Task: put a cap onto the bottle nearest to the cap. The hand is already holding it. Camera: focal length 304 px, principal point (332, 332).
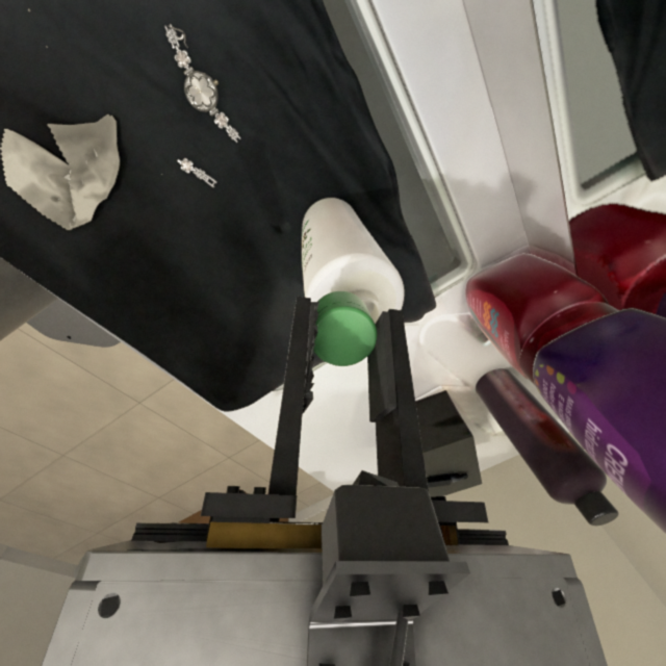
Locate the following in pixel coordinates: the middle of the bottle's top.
(361, 315)

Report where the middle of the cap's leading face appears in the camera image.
(339, 318)

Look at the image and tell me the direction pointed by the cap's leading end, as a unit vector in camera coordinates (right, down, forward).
[-0.07, -0.42, 0.90]

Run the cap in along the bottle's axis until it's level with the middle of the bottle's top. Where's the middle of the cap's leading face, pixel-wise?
(335, 304)

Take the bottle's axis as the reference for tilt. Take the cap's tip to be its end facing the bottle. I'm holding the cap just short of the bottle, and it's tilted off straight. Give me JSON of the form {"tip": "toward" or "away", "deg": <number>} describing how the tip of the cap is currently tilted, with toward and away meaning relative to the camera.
{"tip": "away", "deg": 9}

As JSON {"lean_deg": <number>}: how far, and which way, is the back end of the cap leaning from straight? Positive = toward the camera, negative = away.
{"lean_deg": 9}

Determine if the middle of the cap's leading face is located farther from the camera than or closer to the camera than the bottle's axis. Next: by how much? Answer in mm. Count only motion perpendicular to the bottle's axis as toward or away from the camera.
13 mm closer

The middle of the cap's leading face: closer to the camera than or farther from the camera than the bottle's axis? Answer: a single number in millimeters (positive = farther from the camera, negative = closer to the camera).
-13
